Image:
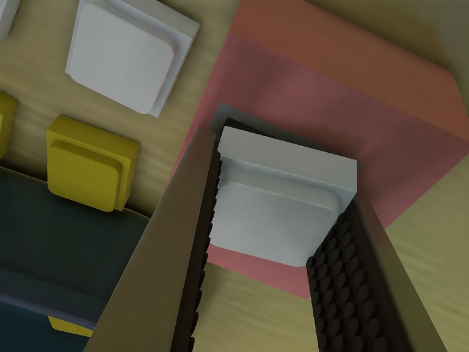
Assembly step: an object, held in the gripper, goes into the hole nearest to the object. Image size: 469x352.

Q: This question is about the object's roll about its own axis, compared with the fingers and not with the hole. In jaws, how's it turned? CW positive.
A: -12°
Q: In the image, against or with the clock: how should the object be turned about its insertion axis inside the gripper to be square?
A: with the clock
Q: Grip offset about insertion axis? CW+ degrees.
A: -12°
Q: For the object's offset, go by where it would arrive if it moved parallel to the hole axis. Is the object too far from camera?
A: No
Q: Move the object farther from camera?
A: Yes
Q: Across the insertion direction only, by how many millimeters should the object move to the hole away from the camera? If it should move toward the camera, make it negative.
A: +4.9 mm
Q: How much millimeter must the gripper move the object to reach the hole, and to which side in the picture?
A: 3.4 mm to the left
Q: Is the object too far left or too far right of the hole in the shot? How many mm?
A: Right, 3.4 mm
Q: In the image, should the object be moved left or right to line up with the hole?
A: Left
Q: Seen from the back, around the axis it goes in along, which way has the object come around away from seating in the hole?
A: Counterclockwise
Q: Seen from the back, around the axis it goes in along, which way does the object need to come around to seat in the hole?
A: Clockwise
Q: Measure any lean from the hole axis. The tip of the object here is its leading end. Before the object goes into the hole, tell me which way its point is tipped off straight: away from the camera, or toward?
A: Toward
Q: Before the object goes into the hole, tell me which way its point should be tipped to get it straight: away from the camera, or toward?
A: Away
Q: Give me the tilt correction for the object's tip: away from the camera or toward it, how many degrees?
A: Away from the camera, 4°
